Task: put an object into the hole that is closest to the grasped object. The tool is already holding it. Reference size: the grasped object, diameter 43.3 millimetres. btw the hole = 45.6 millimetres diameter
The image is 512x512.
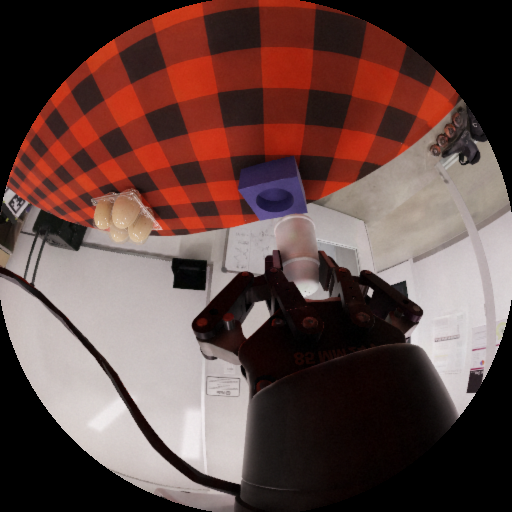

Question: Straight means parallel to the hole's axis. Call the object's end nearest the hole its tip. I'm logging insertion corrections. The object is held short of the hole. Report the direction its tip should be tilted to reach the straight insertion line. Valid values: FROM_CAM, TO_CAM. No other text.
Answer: TO_CAM
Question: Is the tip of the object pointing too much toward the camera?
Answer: No
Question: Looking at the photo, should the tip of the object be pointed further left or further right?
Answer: It should be pointed further right.
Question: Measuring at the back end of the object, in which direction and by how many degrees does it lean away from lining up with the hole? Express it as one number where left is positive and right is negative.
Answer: -3.3°
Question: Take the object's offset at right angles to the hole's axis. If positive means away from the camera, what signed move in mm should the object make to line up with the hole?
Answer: +4.0 mm
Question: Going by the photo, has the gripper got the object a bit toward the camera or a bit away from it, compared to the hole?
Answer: A bit toward the camera, 4.0 mm.
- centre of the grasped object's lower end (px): (294,228)
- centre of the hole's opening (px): (275,201)
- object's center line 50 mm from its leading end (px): (300,270)
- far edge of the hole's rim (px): (276,212)
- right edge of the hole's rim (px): (294,200)
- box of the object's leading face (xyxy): [273, 213, 314, 240]
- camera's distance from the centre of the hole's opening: 21.6 cm
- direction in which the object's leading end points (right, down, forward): [0.02, -0.84, 0.55]
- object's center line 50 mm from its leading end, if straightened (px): (296,274)
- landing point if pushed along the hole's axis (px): (292,198)
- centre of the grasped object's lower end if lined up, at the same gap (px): (275,230)
